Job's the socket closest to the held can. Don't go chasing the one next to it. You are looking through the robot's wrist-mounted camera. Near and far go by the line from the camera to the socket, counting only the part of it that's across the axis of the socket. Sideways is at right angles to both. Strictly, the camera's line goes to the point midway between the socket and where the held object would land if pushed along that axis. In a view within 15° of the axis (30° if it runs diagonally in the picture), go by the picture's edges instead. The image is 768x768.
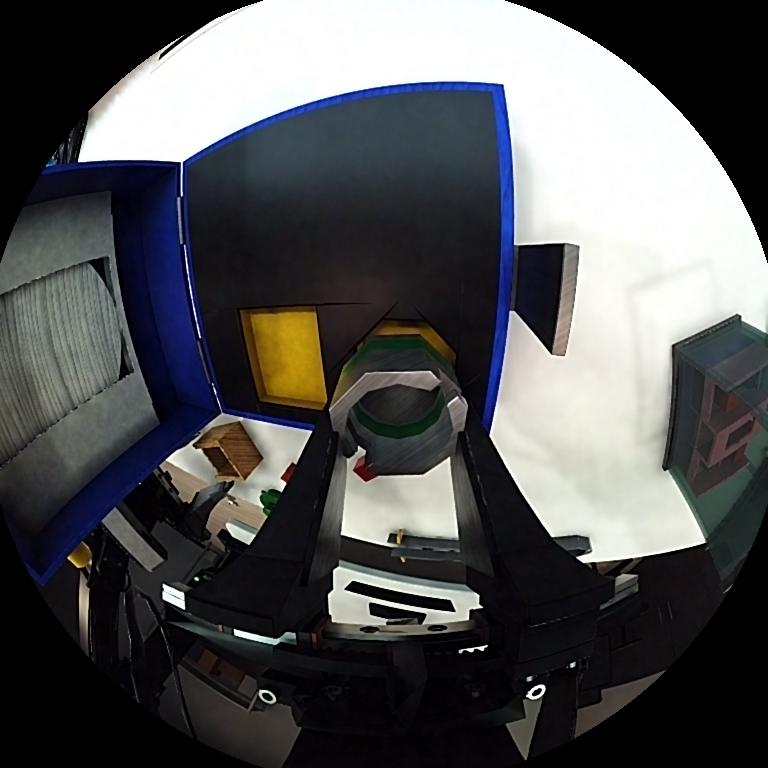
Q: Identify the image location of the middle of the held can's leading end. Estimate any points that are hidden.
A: [397, 383]

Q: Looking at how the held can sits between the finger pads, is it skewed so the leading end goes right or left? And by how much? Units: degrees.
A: 0°

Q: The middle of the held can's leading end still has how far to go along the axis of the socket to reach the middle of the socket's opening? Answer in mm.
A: 12 mm

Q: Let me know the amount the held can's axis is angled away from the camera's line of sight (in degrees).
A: 30°

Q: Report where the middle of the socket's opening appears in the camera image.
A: [403, 370]

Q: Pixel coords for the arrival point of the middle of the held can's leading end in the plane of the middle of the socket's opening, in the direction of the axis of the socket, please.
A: [403, 371]

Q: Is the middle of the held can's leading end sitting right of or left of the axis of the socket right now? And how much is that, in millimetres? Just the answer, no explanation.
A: 0 mm

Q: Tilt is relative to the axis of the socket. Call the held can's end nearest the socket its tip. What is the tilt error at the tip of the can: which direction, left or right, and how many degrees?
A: Left, 13°

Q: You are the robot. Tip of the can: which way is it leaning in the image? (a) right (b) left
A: b

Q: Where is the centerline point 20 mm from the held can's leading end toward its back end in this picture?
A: [398, 412]

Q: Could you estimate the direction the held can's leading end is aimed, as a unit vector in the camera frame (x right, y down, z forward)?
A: [0.03, -0.50, 0.87]
